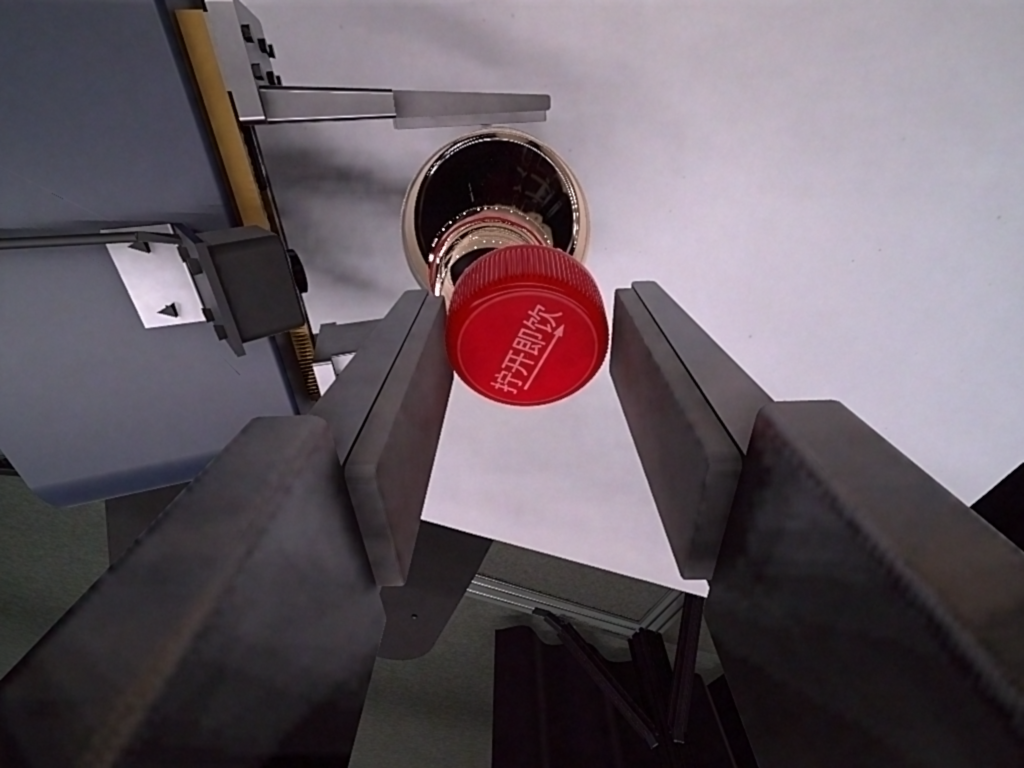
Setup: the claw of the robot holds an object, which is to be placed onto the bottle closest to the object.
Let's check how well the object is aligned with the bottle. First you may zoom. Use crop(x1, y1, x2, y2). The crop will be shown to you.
crop(400, 120, 750, 470)
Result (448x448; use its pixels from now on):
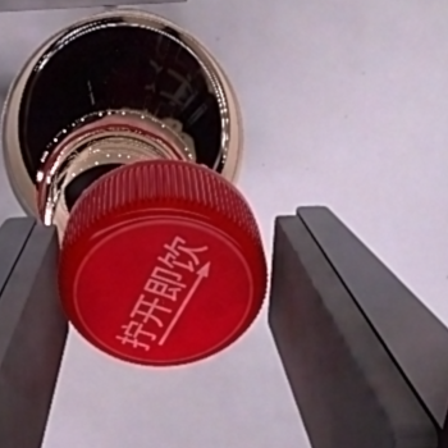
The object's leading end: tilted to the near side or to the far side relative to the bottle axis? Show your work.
If it were straight, the object would be seen about 21° from end-on
It's seen about 33° from end-on
Its back end leans 33 - 21 = 12° to the far side, so its leading end points to the near side
=> Near side
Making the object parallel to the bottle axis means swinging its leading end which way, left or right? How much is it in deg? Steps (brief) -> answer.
Leading end at [160, 248]
10 mm back along its center line: [162, 287]
If it were straight, that would be at [163, 274]
The difference has a component of 0.2 px left
At about 7.11 px/mm, that's 0.2 / 7.11 = 0.0 mm
Its back end leans asin(0.0 / 10) = 0° that way
=> 0°
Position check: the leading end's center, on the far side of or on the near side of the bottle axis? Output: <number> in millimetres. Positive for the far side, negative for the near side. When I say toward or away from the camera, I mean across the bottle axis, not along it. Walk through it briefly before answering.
Leading end at [160, 248], bottle at [115, 227]
Gap along the axis ≈ 11.7 mm
Pushed straight on, it lands at [158, 223]
Its miss has a component of 4.7 px to the near side
Scale that way ≈ 5.6 px/mm
Offset = 4.7 / 5.6 = 0.8 mm
=> -0.8
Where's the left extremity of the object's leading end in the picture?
[64, 247]
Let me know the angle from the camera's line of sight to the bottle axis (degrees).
20°
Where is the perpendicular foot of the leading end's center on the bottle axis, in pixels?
[113, 253]
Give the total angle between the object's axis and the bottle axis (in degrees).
12°
